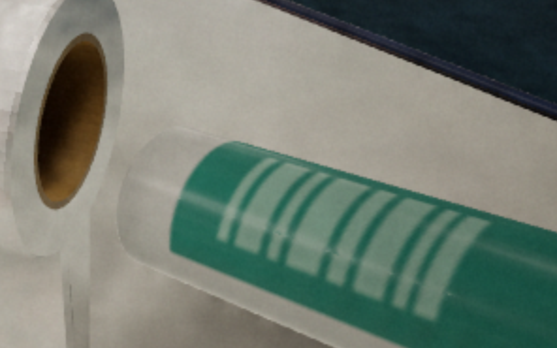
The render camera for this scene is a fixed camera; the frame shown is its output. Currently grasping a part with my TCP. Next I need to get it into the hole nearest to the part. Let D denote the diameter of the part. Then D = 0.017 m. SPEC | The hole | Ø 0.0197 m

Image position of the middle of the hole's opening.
(73, 122)
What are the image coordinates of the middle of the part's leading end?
(162, 194)
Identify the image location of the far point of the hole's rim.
(99, 129)
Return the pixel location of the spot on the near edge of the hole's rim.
(42, 113)
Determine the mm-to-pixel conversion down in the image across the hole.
8.3
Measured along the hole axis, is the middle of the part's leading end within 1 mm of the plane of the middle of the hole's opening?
No
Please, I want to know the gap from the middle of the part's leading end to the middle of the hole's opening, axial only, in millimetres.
11 mm
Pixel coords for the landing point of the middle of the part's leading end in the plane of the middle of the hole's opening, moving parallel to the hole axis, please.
(72, 174)
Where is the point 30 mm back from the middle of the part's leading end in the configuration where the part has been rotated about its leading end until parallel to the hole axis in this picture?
(458, 263)
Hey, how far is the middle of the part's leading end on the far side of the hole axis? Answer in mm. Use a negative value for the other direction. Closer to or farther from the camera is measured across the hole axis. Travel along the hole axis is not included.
+4
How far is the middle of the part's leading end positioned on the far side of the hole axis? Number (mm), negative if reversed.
+4
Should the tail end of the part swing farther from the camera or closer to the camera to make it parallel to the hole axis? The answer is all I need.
Farther
